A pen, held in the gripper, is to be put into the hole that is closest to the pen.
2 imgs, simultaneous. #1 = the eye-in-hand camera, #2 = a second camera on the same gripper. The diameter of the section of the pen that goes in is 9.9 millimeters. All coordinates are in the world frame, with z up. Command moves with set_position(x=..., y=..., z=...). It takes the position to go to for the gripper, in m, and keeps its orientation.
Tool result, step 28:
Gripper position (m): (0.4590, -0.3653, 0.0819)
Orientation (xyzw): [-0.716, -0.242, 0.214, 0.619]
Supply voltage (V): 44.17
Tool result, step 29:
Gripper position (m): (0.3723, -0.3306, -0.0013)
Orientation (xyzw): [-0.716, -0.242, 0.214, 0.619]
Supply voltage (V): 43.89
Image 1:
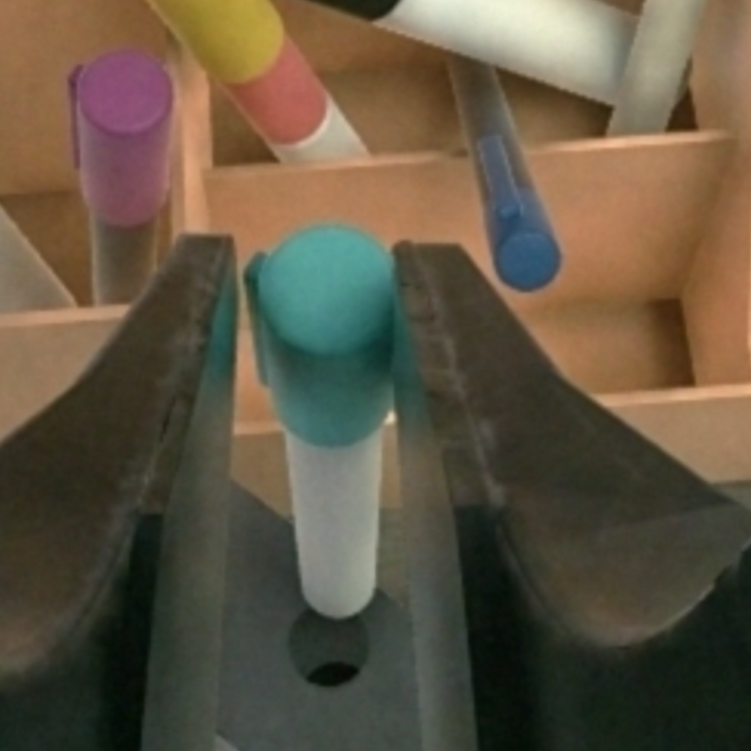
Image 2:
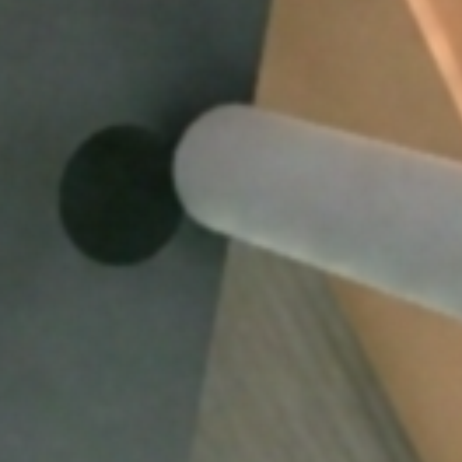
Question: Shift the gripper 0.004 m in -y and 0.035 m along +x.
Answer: set_position(x=0.4073, y=-0.3346, z=-0.0013)
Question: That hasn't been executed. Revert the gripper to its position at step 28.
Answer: set_position(x=0.4590, y=-0.3653, z=0.0819)
